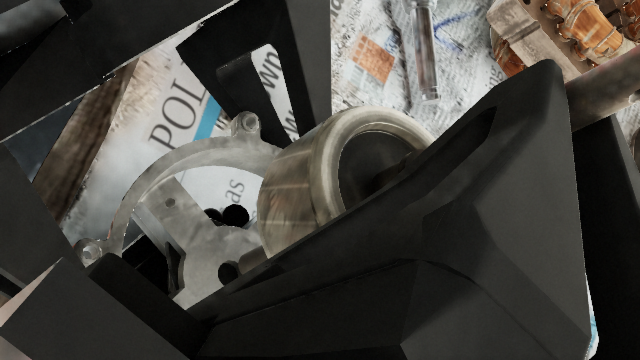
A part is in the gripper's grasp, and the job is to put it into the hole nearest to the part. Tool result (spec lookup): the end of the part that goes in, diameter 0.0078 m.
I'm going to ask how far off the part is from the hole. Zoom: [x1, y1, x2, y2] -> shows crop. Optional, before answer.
[200, 210, 300, 310]
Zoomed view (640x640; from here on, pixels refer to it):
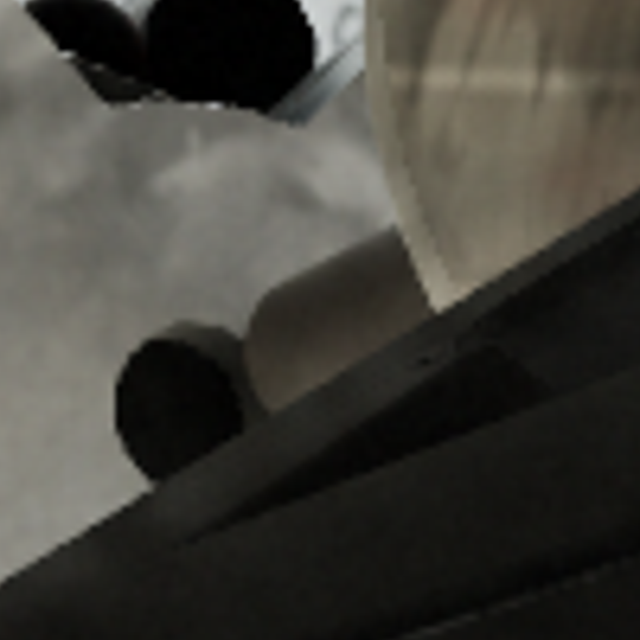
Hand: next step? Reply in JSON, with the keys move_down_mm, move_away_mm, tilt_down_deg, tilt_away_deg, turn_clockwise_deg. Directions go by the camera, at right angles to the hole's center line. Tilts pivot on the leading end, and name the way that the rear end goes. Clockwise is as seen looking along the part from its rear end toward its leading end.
{"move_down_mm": 0.1, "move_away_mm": -3.7, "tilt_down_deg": 2, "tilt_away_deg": -7, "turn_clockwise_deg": 0}
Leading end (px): (318, 357)
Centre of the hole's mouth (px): (197, 410)
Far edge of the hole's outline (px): (271, 379)
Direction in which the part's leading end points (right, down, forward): [-0.57, 0.34, 0.75]
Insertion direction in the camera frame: [-0.49, 0.27, 0.83]
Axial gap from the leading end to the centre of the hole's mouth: 6.5 mm
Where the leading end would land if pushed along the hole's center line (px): (263, 380)
